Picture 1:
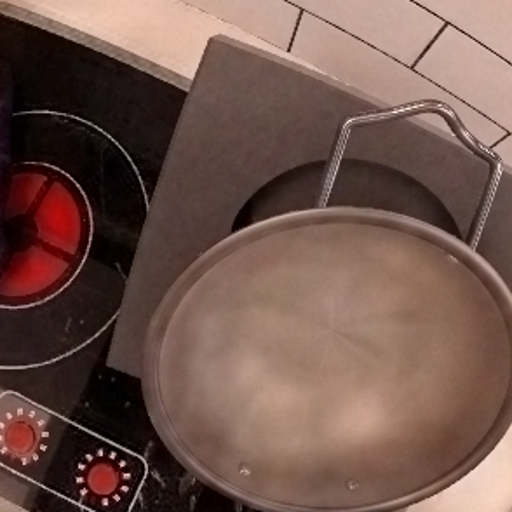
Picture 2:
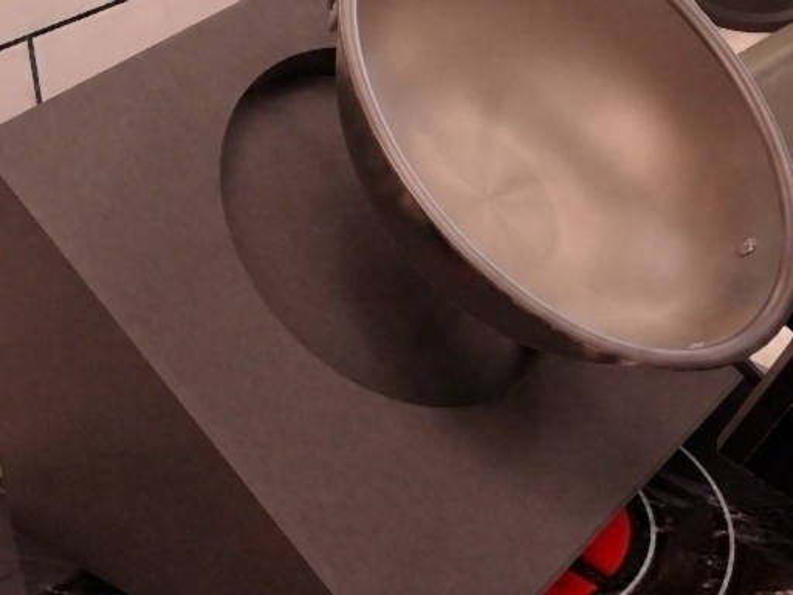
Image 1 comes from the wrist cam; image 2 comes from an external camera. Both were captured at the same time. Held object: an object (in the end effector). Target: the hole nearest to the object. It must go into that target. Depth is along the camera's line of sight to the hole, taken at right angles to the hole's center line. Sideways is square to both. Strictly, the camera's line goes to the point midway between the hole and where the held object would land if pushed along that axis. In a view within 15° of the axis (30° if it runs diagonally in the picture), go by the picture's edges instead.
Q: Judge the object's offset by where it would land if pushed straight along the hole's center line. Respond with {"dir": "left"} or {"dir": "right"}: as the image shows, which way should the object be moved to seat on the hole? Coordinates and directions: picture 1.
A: {"dir": "right"}

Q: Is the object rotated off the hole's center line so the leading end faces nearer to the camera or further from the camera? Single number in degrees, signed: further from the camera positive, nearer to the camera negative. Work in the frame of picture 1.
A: -1

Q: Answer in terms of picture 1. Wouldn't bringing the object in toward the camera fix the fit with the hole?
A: Yes

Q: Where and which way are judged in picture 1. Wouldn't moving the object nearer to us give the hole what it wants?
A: Yes

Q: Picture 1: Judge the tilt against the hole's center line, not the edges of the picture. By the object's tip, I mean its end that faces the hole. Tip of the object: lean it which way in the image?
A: Right

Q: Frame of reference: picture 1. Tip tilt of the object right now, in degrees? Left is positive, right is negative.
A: +5°

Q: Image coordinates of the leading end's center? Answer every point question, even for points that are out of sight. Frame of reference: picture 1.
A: [331, 328]

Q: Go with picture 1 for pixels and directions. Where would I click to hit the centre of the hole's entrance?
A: [344, 277]

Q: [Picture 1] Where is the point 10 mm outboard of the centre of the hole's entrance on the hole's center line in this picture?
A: [343, 292]

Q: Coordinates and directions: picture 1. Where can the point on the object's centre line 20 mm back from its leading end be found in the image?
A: [335, 368]

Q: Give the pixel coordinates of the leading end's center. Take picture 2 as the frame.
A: [484, 201]

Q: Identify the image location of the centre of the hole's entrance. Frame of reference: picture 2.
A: [403, 220]

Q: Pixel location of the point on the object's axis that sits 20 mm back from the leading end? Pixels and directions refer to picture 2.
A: [550, 141]

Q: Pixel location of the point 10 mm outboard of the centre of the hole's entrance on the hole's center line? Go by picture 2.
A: [430, 195]

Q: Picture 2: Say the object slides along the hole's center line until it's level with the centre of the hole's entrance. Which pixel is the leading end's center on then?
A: [426, 249]

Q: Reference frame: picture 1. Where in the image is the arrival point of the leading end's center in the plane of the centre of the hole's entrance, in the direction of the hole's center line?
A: [334, 295]

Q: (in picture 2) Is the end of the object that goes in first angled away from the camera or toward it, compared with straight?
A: toward

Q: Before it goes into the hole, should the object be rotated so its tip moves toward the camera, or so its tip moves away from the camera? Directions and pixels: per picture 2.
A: It should be rotated so its tip moves away from the camera.

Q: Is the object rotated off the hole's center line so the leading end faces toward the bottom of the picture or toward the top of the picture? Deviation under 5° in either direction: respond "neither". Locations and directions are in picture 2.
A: neither

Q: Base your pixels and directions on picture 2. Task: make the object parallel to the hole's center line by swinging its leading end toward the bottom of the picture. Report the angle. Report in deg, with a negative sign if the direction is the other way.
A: -1
